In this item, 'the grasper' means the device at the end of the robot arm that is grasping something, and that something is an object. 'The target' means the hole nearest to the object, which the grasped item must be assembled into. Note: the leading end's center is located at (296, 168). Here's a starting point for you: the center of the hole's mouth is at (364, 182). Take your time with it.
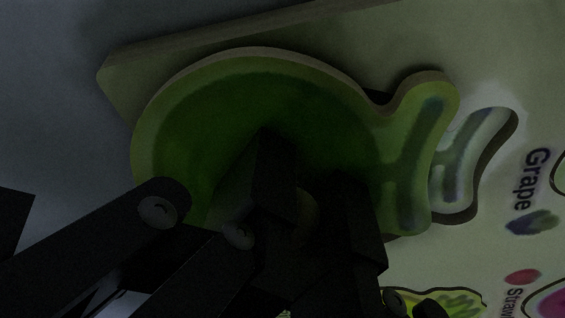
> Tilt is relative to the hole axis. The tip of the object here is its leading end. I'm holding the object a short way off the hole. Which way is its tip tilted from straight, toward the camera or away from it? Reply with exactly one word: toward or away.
away
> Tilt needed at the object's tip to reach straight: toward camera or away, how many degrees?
Toward, 7°
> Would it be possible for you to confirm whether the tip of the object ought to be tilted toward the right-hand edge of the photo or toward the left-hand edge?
It ought to be tilted toward the right-hand edge.
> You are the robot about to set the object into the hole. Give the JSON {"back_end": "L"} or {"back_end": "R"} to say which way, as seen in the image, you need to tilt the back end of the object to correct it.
{"back_end": "L"}
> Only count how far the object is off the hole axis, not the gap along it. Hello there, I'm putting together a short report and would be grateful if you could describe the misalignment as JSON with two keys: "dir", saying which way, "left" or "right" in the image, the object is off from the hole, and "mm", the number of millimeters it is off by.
{"dir": "left", "mm": 13.9}
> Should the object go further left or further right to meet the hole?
right
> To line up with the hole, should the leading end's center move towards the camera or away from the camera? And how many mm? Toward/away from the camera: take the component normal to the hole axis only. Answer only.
Away, 12.3 mm
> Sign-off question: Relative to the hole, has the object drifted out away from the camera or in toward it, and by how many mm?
In toward the camera, 12.3 mm
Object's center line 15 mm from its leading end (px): (297, 224)
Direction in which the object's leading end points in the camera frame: [0.02, -0.61, 0.79]
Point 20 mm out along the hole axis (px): (374, 261)
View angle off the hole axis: 49 degrees
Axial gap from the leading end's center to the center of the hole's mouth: 5.9 mm
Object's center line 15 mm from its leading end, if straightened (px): (295, 232)
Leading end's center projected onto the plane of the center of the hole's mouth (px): (297, 147)
